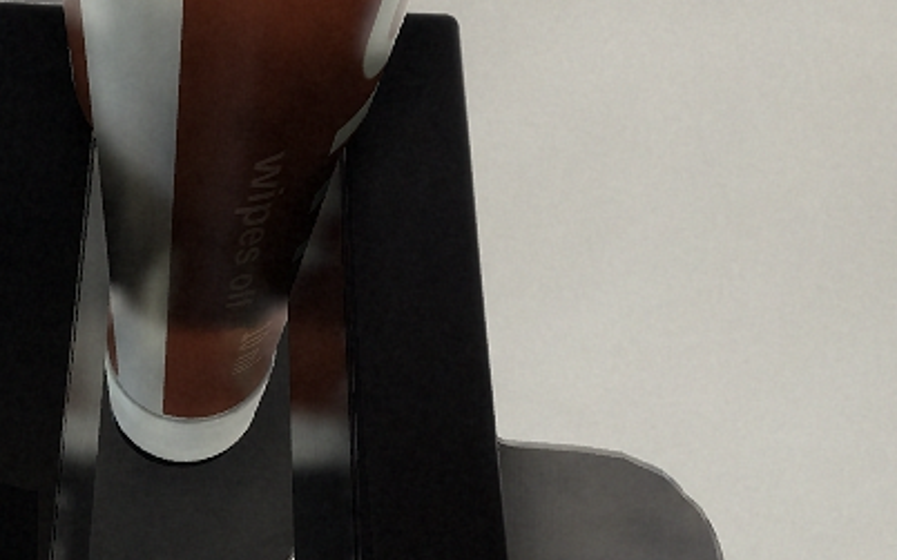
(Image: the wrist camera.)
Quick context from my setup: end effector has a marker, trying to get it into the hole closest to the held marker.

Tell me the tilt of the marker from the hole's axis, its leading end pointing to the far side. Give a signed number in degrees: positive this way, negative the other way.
6

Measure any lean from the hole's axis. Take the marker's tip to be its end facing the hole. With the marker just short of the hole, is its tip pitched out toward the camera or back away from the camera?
Back away from the camera

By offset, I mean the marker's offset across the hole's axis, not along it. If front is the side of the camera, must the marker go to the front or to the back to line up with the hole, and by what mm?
To the back, 3.6 mm.

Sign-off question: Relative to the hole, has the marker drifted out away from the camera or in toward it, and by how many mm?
In toward the camera, 3.6 mm

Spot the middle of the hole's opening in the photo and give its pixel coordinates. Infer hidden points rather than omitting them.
(180, 400)

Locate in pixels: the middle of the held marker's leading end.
(183, 390)

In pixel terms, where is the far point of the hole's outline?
(187, 337)

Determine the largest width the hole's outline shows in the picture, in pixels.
141

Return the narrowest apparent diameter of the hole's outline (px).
129

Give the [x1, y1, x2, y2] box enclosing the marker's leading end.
[110, 321, 257, 462]

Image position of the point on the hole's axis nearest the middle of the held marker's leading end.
(184, 363)

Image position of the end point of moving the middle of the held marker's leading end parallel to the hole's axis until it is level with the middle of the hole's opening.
(179, 425)
